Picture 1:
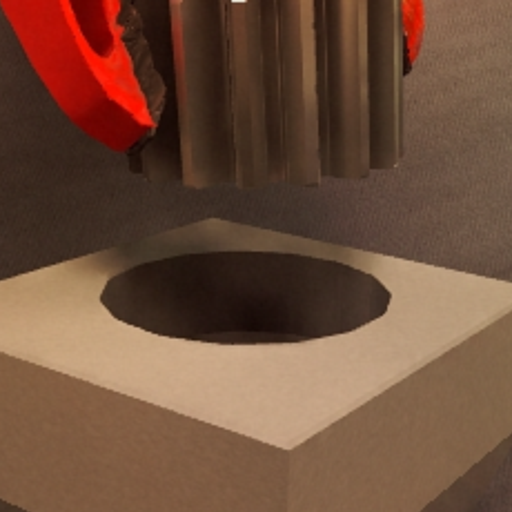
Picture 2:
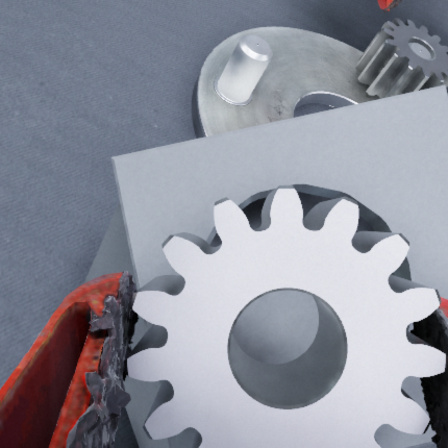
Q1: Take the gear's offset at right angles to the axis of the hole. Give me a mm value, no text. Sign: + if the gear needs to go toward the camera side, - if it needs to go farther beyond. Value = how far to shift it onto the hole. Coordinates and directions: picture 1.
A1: 6

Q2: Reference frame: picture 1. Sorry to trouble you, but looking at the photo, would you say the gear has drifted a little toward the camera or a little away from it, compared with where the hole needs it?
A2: away

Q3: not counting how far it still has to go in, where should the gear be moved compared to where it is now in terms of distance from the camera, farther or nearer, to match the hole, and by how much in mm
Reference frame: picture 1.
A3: nearer, 6 mm

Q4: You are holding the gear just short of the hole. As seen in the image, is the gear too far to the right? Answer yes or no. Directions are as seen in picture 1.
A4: Yes

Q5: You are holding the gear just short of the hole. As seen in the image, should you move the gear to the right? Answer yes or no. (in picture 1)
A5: No

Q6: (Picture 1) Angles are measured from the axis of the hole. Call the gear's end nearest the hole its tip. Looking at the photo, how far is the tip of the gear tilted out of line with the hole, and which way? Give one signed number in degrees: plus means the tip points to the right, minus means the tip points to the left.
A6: 4°
